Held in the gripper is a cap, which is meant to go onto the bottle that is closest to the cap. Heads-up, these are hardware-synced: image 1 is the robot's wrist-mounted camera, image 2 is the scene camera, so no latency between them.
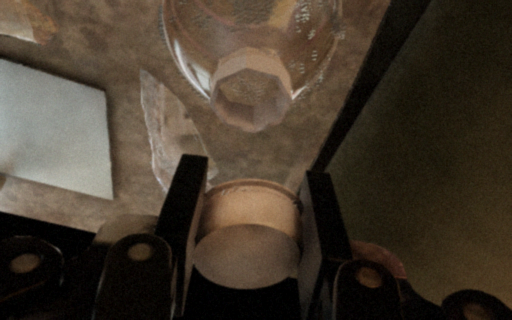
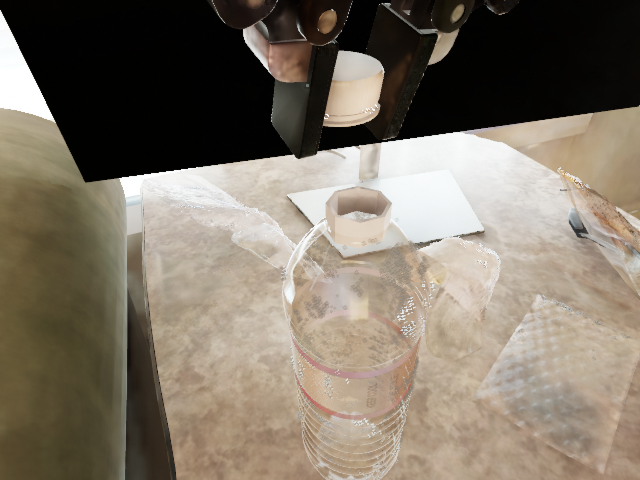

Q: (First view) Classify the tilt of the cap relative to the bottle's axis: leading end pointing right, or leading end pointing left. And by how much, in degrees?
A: left, 1 deg
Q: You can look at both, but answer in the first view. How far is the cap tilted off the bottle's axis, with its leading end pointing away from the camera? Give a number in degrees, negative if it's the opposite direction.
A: +5
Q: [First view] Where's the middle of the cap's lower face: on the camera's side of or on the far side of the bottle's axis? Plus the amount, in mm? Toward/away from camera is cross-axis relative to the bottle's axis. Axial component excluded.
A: far side, 13.7 mm
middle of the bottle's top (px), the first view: (250, 102)
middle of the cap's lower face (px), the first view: (249, 217)
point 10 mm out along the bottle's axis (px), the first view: (249, 124)
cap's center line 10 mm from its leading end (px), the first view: (249, 247)
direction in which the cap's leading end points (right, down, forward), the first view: [-0.02, -0.65, 0.76]
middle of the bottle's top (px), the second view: (358, 203)
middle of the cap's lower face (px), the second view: (335, 106)
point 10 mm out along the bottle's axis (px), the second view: (359, 179)
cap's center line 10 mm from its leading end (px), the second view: (337, 77)
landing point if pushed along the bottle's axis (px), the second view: (335, 188)
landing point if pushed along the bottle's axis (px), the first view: (250, 135)
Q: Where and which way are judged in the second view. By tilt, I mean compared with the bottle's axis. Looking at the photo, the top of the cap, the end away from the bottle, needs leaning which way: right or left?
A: left
